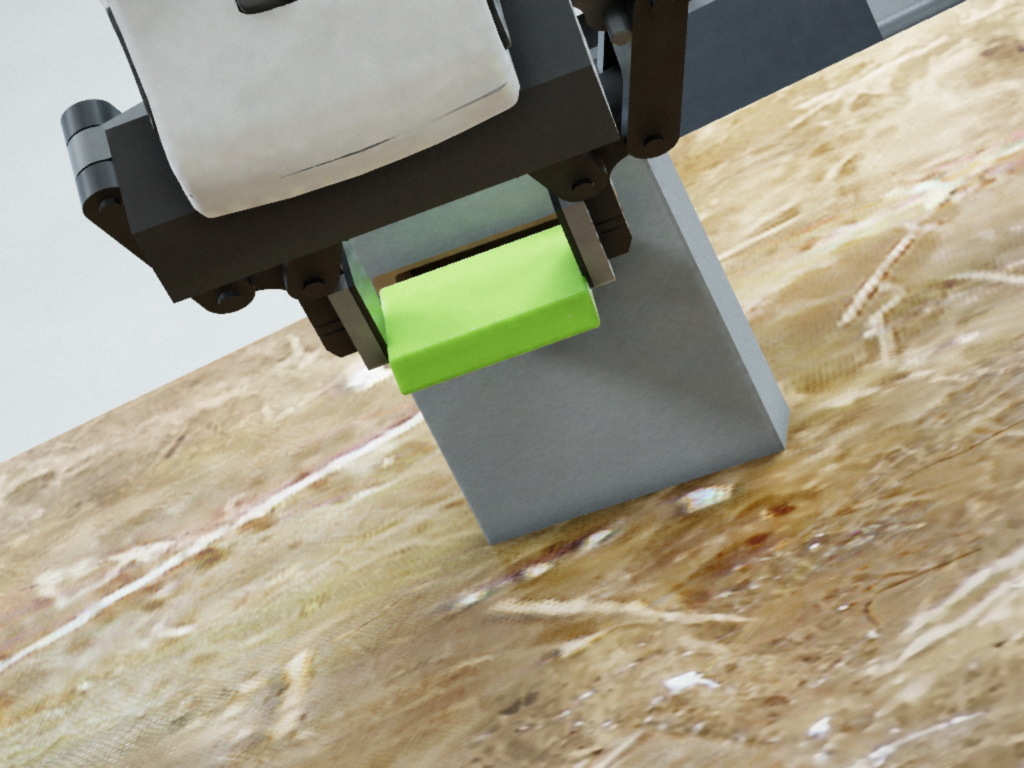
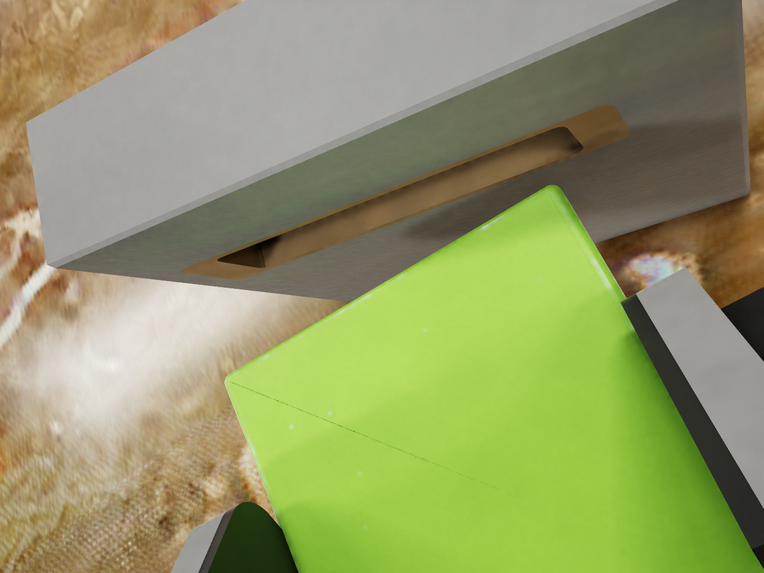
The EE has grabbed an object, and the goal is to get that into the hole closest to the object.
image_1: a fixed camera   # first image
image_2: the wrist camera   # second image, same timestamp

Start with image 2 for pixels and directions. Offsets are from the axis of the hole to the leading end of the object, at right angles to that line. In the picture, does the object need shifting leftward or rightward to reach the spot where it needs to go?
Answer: It needs shifting rightward.
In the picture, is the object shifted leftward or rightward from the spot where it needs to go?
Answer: It's shifted leftward.
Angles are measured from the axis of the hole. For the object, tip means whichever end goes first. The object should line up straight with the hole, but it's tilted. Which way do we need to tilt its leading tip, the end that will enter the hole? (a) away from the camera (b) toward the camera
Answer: b
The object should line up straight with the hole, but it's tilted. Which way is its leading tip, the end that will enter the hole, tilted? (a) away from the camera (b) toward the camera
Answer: a
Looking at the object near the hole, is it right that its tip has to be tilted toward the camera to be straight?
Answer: Yes
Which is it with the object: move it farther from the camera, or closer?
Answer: Move it farther from the camera, 3.5 mm.
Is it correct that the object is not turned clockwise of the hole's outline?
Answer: No
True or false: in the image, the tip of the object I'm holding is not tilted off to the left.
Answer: False
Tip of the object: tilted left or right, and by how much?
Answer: Left by 11°
